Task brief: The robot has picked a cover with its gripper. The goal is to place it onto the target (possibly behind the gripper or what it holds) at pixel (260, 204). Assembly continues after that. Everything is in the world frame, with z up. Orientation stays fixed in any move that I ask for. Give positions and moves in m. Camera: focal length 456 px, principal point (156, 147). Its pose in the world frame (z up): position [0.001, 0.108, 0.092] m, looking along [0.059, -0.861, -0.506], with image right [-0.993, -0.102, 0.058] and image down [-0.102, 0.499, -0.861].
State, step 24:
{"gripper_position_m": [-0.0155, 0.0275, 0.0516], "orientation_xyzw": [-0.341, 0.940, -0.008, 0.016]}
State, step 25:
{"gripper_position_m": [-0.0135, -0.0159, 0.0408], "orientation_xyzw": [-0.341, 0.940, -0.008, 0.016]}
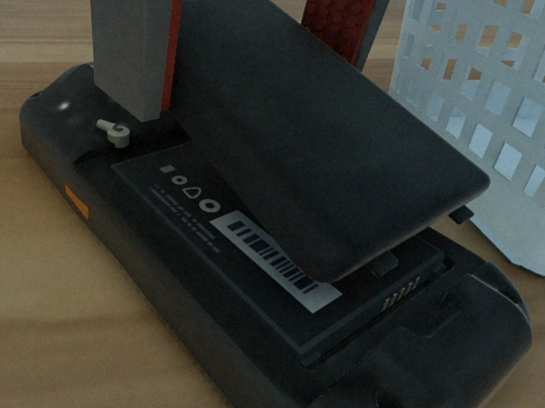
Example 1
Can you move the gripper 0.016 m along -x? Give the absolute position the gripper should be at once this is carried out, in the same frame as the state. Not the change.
[-0.0295, -0.0159, 0.0408]
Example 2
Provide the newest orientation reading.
[-0.341, 0.940, -0.008, 0.016]
